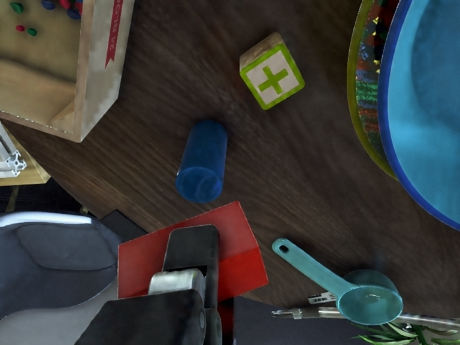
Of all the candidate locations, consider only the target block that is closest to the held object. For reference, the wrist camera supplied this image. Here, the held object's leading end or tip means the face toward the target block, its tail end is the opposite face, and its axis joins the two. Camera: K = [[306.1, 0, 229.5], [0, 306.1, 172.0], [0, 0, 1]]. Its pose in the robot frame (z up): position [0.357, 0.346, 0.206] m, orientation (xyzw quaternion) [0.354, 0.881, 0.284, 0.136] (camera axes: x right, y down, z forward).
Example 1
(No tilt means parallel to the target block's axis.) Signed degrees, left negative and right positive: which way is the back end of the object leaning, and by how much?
+17°
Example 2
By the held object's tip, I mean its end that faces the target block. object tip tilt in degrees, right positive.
-17
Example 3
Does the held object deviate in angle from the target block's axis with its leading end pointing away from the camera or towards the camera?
away
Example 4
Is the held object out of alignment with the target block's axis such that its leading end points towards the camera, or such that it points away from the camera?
away
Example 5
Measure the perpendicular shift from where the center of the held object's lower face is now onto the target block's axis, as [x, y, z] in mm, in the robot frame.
[0.1, 0.1, 0.0]
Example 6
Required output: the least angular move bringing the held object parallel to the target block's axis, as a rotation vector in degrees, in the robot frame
[12, 13, 0]
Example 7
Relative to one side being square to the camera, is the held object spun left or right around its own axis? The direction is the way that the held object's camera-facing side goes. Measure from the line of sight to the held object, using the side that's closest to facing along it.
left
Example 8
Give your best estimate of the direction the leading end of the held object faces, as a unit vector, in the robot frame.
[0.22, -0.20, -0.95]
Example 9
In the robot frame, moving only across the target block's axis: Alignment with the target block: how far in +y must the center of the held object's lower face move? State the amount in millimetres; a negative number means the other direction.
0.1
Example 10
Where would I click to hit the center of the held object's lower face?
[188, 240]
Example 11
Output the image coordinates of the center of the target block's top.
[198, 185]
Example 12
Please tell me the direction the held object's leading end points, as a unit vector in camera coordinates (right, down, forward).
[-0.27, -0.57, 0.78]
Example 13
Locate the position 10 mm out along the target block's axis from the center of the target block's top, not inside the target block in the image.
[196, 196]
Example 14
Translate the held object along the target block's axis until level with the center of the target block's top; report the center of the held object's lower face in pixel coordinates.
[198, 185]
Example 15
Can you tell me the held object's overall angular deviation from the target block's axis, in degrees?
18 degrees
